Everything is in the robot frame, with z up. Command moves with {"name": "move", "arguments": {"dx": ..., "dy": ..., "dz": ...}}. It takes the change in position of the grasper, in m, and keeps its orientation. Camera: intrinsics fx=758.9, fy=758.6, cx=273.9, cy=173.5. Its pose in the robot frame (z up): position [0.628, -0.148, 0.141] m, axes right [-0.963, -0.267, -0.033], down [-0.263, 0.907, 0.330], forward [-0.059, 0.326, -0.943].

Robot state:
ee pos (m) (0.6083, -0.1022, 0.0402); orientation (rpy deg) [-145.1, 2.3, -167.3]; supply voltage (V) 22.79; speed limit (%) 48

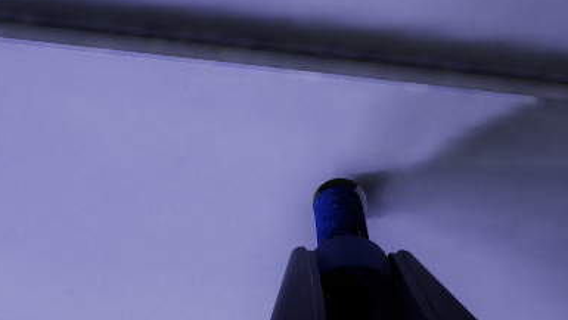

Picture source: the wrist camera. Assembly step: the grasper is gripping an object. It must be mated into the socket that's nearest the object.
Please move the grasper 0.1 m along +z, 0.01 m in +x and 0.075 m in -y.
{"name": "move", "arguments": {"dx": 0.0100, "dy": -0.0750, "dz": 0.1000}}
